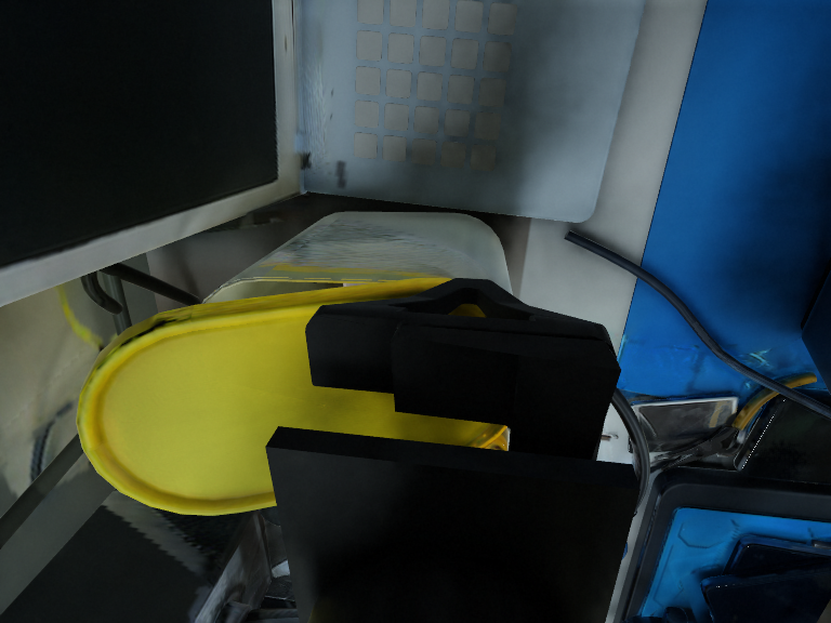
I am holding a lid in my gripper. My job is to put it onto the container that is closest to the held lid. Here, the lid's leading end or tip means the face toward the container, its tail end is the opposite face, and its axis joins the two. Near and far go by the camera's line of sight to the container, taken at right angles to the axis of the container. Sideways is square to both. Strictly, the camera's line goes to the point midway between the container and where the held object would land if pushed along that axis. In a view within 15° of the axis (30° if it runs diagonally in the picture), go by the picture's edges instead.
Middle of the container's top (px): (352, 361)
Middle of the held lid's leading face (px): (323, 393)
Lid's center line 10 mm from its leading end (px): (326, 408)
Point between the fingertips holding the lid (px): (472, 378)
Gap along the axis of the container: 39.8 mm
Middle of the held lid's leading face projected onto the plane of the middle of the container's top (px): (350, 343)
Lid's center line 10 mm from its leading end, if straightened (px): (315, 408)
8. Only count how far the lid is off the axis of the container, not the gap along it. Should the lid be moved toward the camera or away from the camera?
away from the camera
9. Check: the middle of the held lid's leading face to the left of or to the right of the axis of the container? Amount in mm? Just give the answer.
Left, 4.7 mm
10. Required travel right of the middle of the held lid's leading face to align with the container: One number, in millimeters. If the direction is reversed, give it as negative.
+4.7
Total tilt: 22°
